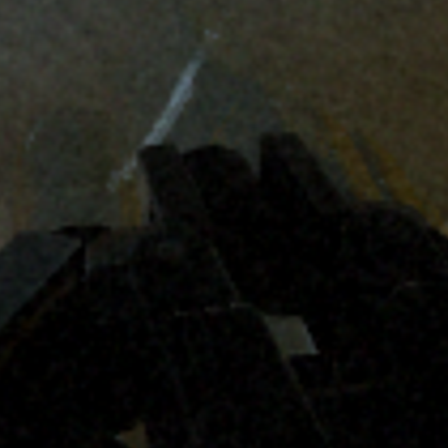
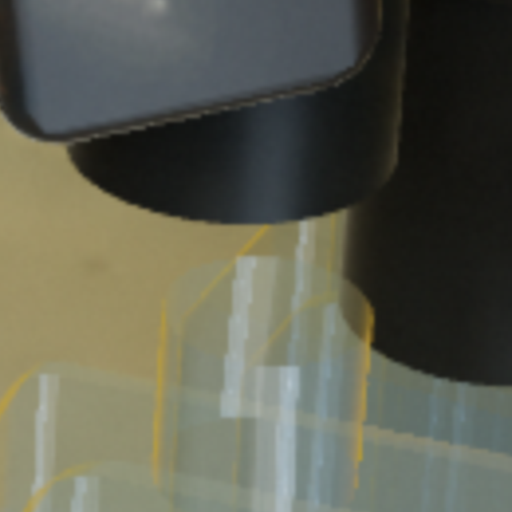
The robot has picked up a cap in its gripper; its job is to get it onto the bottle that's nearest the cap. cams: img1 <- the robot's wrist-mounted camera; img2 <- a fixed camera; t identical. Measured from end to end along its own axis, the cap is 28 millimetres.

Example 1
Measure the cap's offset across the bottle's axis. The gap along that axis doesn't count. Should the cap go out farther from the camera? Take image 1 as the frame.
Yes
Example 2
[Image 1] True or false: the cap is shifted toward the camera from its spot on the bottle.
True
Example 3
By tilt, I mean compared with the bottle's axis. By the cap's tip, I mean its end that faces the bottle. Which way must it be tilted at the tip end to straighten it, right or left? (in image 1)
right
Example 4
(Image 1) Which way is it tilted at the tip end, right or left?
left
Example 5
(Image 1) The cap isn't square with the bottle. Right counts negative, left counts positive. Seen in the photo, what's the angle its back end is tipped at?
-2°
